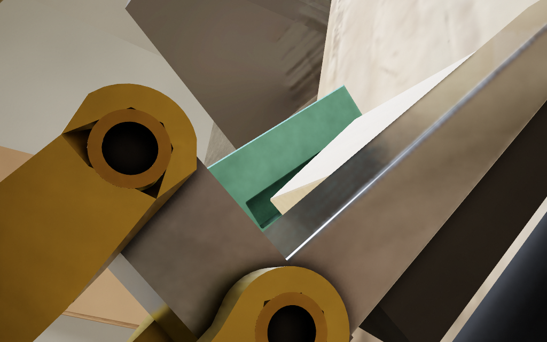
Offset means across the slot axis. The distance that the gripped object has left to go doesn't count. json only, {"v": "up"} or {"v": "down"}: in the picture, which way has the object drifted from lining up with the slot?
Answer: {"v": "up"}

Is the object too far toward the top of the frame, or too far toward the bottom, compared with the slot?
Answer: Too far toward the top

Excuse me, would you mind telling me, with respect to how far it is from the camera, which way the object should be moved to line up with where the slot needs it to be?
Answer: Farther from the camera

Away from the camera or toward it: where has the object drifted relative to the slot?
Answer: Toward it

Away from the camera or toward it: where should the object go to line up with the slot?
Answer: Away from it

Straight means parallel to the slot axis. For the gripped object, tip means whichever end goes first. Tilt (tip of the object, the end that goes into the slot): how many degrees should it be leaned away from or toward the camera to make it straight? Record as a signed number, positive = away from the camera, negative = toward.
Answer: -7.3°

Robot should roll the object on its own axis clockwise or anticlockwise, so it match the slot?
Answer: clockwise
